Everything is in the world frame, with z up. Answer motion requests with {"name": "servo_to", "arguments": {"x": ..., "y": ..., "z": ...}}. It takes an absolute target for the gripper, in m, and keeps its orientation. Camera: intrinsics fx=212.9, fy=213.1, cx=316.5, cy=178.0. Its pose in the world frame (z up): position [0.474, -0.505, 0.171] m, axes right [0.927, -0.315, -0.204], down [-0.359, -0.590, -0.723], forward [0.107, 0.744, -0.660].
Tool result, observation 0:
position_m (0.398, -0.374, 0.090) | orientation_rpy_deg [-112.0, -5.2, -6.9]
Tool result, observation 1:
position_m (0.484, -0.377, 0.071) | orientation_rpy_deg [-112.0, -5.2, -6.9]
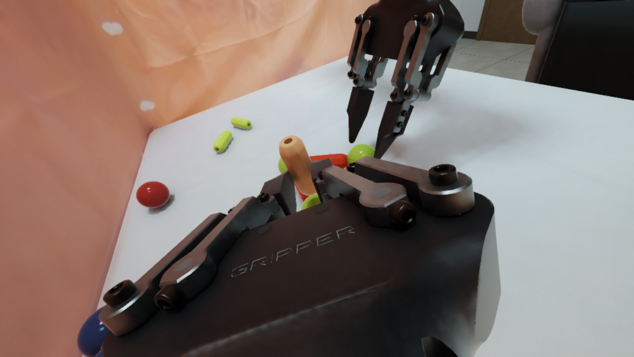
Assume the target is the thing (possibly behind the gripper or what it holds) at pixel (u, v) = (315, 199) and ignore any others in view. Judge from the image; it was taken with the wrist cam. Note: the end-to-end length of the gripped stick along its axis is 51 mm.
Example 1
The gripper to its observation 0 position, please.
{"name": "servo_to", "arguments": {"x": 0.398, "y": -0.374, "z": 0.090}}
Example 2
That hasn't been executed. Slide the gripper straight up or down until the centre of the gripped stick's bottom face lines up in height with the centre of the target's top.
{"name": "servo_to", "arguments": {"x": 0.484, "y": -0.377, "z": 0.056}}
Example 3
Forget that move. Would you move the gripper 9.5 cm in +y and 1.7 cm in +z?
{"name": "servo_to", "arguments": {"x": 0.484, "y": -0.282, "z": 0.088}}
